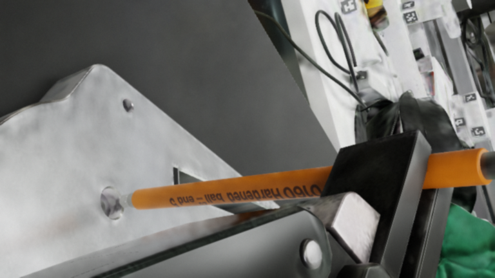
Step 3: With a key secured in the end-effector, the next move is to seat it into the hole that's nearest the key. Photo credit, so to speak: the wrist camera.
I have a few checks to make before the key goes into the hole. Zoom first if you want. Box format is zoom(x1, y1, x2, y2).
zoom(70, 130, 190, 250)
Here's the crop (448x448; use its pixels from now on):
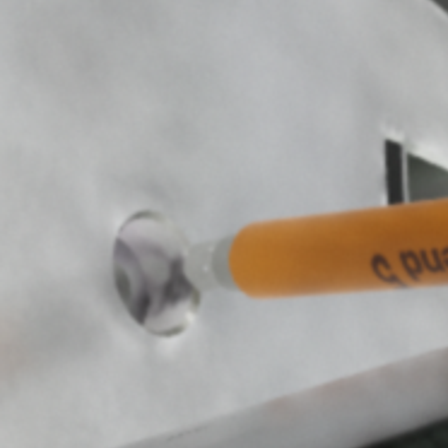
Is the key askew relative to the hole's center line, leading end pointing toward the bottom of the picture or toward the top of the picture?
up
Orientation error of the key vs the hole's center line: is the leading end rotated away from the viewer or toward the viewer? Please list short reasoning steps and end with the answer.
If it were straight, the key would be seen about 52° from end-on
It's seen about 31° from end-on
Its tail end leans 52 - 31 = 21° toward the viewer, so its leading end points away from the viewer
Answer: away
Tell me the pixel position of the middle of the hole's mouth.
(157,273)
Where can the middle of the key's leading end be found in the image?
(200,266)
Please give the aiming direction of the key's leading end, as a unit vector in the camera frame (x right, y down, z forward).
[-0.68, 0.13, 0.72]
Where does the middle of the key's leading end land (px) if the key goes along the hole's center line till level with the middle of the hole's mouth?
(162,277)
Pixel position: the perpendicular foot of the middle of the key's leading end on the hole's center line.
(195,261)
